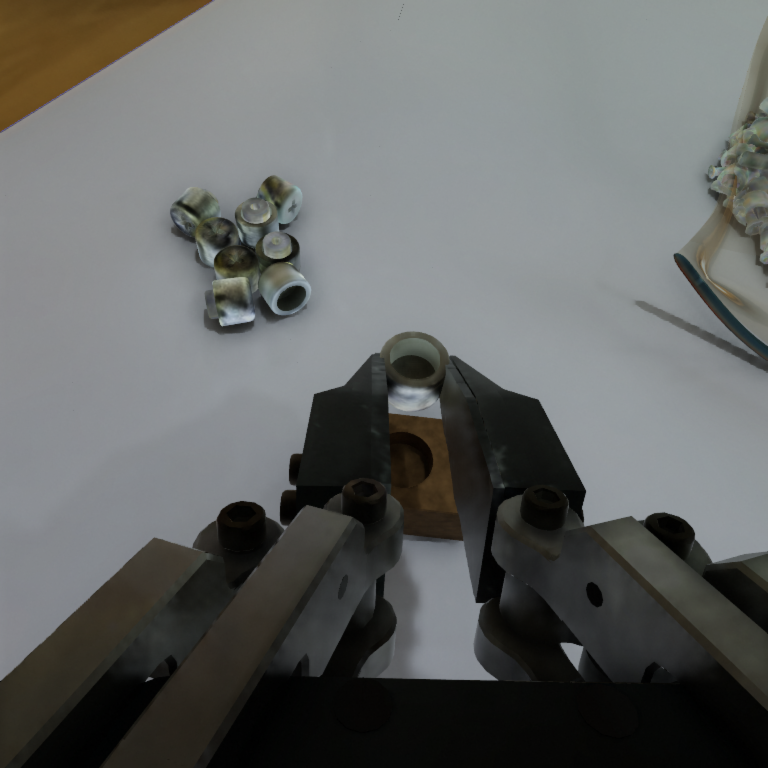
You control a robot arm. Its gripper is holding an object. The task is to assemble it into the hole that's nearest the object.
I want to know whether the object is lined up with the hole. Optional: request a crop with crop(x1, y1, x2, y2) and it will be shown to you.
crop(310, 300, 520, 510)
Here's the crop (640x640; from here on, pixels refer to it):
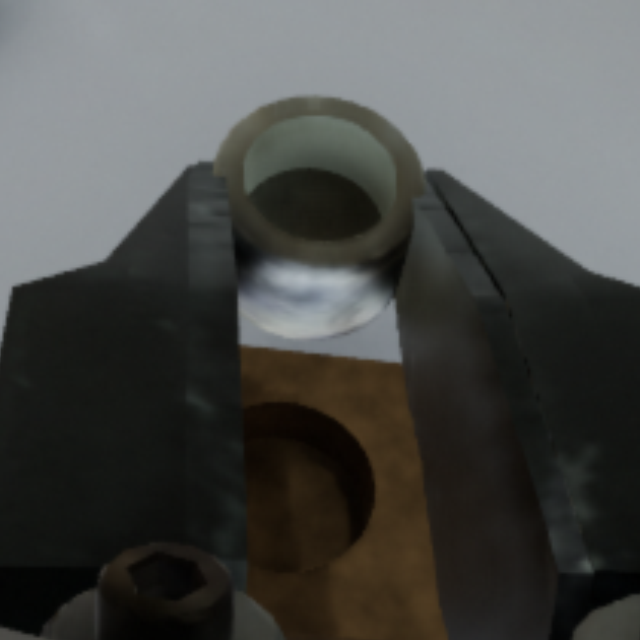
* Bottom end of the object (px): (304, 266)
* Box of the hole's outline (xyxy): [189, 402, 374, 572]
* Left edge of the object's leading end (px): (210, 247)
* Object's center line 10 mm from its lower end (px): (317, 190)
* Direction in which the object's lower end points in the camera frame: [-0.06, 0.54, 0.84]
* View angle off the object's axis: 33.0°
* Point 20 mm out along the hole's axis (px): (307, 373)
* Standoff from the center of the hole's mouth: 27 mm
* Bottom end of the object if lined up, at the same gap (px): (317, 330)
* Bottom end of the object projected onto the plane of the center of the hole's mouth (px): (272, 427)
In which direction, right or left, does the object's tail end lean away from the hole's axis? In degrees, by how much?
0.7° left
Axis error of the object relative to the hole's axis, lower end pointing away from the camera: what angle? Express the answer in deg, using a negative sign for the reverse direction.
-0.7
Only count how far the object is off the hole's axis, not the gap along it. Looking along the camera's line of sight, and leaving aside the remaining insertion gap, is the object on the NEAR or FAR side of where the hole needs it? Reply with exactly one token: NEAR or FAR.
FAR
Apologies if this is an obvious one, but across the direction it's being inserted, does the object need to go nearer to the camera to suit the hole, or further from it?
nearer
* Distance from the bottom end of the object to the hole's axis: 5 mm
